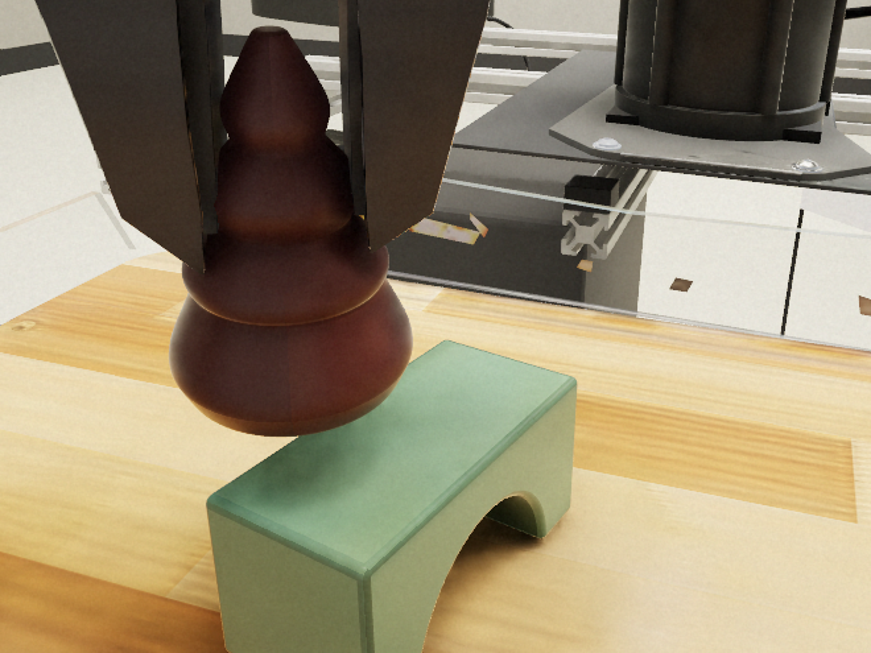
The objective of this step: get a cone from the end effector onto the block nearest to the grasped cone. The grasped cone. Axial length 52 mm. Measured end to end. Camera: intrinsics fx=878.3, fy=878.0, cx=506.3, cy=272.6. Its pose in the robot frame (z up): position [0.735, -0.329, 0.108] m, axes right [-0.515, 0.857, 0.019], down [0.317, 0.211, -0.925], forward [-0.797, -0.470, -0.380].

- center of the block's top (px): (413, 428)
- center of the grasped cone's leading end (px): (297, 377)
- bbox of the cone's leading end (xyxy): [189, 322, 400, 445]
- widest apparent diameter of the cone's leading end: 212 px
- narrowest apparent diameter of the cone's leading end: 121 px
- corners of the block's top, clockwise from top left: (199, 495), (445, 335), (581, 375), (364, 574)
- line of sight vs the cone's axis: 54.4°
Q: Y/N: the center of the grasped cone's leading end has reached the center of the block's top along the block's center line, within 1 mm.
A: no
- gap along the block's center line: 0.013 m
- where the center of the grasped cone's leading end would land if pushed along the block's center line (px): (303, 448)
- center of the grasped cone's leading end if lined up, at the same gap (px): (412, 359)
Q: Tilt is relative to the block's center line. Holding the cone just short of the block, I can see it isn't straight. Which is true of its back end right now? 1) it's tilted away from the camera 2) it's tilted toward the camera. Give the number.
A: 2
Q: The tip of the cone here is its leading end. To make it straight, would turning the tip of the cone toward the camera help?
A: Yes
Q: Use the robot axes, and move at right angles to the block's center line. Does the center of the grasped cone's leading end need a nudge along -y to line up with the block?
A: no
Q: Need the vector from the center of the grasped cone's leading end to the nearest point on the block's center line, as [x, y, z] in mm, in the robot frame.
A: [-13.9, 10.9, 0.0]
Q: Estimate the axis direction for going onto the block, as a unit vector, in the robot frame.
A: [0.00, 0.00, -1.00]
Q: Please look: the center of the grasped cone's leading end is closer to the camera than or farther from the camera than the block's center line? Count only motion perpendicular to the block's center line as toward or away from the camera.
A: closer
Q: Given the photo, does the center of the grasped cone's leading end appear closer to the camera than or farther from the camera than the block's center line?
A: closer
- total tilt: 7.1°
